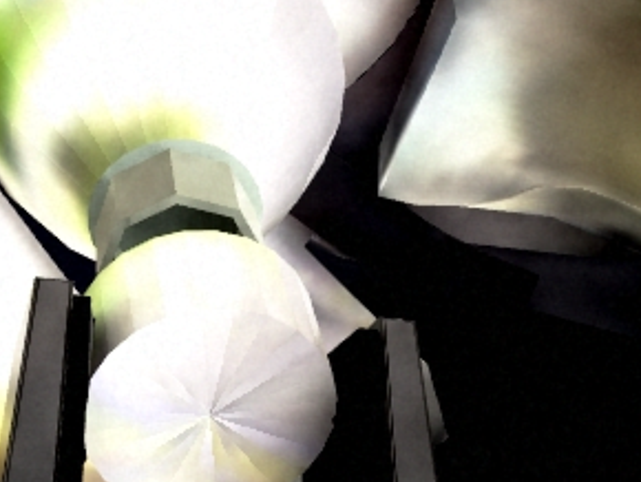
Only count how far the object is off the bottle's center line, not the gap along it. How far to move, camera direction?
4.5 mm away from the camera.
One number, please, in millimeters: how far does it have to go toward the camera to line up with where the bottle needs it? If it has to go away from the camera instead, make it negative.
-4.5 mm
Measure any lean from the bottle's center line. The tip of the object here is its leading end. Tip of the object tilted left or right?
Left
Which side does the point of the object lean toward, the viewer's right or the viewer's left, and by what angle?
The viewer's left, 3°
